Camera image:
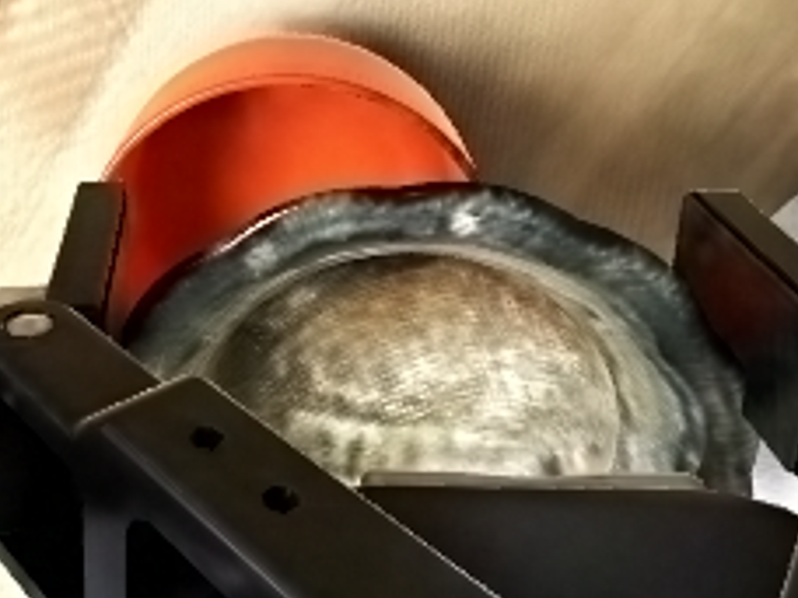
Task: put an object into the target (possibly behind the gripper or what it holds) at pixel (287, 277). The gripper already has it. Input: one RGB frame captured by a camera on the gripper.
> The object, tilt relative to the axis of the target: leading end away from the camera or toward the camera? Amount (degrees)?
toward, 0.3°
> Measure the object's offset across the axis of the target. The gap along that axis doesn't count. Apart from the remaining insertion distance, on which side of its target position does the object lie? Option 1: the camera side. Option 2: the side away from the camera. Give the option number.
2
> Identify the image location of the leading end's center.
x=395, y=373
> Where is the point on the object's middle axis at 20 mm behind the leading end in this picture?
x=407, y=453
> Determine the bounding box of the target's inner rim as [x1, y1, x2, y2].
[87, 85, 494, 446]
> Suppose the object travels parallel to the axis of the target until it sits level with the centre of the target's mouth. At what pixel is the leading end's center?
x=387, y=320
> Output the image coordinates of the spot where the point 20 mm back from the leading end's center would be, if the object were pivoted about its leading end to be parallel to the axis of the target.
x=406, y=452
